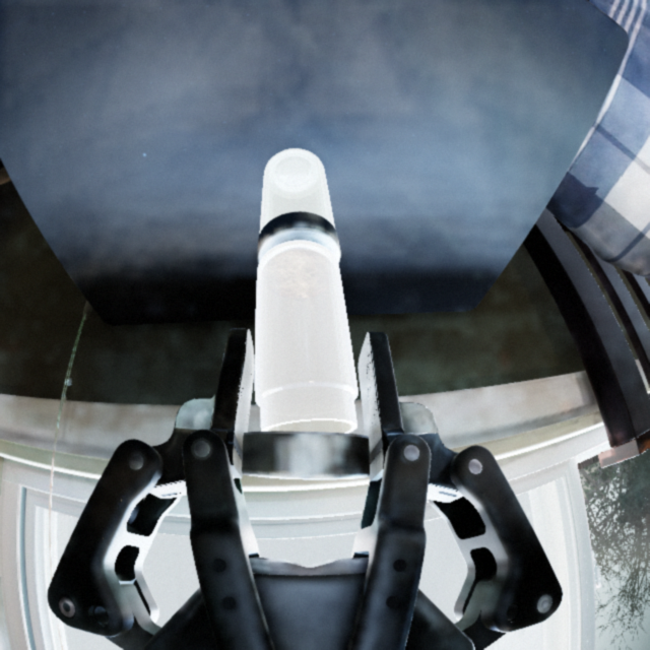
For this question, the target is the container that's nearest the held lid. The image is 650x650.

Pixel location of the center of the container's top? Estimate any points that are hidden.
[309, 431]

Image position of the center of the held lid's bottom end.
[305, 438]

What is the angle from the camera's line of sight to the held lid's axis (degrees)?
84.9

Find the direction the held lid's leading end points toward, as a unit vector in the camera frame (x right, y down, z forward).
[0.01, -0.90, 0.43]

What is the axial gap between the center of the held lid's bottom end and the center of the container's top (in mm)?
6.1

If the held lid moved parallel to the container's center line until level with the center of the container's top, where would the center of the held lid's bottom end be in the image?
[304, 421]

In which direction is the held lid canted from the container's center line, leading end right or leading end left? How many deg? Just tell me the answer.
5.2° right

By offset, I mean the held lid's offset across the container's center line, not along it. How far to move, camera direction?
16.8 mm away from the camera.

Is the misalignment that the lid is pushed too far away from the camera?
No

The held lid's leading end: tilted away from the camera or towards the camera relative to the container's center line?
towards
